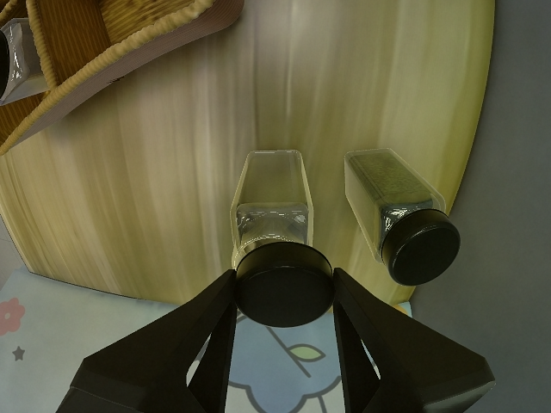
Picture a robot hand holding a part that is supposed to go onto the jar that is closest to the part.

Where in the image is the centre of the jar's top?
[271, 266]
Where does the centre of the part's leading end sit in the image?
[284, 279]
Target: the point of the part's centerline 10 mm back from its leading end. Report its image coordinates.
[284, 295]
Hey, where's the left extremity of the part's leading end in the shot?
[235, 278]
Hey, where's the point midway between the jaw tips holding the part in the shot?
[284, 279]
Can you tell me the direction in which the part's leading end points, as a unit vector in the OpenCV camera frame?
[0.01, -0.50, 0.87]
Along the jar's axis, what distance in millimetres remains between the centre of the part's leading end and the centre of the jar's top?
6.1 mm
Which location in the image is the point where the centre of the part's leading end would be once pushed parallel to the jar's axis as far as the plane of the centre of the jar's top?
[284, 269]
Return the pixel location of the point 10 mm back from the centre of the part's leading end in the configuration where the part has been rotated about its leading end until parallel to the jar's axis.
[284, 296]
